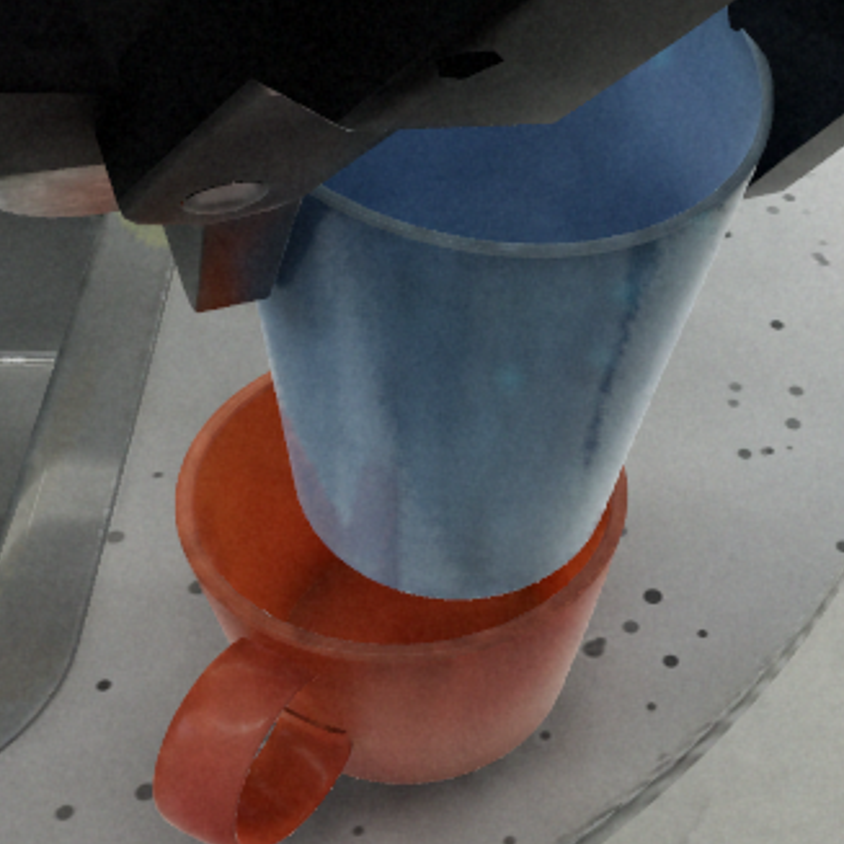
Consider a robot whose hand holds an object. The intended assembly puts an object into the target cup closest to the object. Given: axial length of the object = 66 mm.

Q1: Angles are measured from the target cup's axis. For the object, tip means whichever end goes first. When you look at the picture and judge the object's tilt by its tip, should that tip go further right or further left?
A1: The tip should go further right.

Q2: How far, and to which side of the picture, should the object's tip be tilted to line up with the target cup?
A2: 3° to the right

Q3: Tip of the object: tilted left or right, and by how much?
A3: Left by 3°

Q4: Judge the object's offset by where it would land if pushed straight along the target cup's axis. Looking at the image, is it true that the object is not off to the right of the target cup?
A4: No

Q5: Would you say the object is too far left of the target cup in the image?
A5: No

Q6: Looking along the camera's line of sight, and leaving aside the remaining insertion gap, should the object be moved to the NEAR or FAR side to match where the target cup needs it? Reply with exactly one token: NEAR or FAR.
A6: FAR

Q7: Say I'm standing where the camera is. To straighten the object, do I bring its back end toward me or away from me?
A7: Away

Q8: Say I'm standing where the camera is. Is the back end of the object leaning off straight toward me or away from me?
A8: Toward
